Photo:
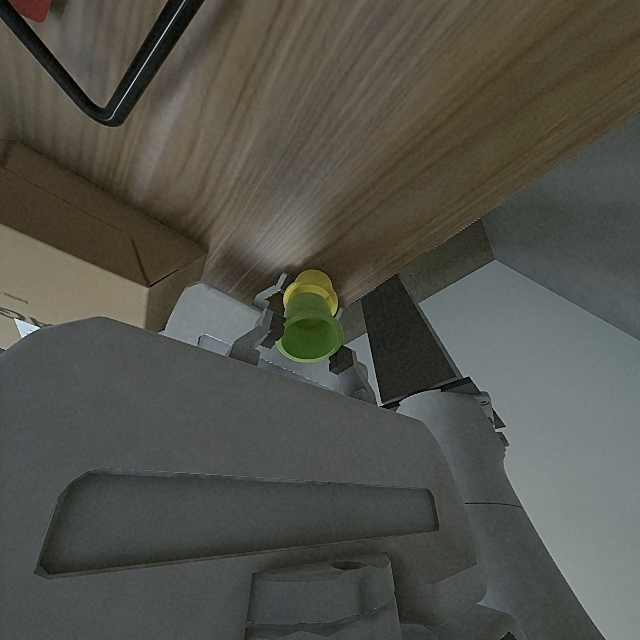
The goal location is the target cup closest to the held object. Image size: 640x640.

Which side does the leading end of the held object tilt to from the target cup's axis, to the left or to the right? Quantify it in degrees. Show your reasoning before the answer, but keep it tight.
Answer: Leading end at [307, 311]
30 mm back along its center line: [309, 334]
If it were straight, that would be at [303, 334]
The difference has a component of 6.0 px to the right
At about 1.31 px/mm, that's 6.0 / 1.31 = 4.6 mm
Its rear end leans asin(4.6 / 30) = 9° that way, so its leading end points to the left
Answer: 9° left
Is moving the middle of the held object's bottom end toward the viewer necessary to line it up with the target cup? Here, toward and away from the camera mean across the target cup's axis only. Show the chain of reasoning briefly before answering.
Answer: Leading end at [307, 311], target cup at [310, 304]
Gap along the axis ≈ 21.2 mm
Pushed straight in, it lands at [309, 298]
Its miss has a component of 5.9 px toward the viewer
Scale that way ≈ 0.84 px/mm
Offset = 5.9 / 0.84 = 7.0 mm
Answer: No
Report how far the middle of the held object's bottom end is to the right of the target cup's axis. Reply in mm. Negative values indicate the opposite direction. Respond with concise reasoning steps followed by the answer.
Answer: Leading end at [307, 311], target cup at [310, 304]
Gap along the axis ≈ 21.2 mm
Pushed straight in, it lands at [309, 298]
Its miss has a component of 1.6 px to the left
Scale that way ≈ 1.02 px/mm
Offset = 1.6 / 1.02 = 1.6 mm
Answer: -1.6
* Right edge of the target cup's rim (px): [332, 308]
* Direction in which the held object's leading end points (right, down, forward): [-0.10, -0.61, 0.78]
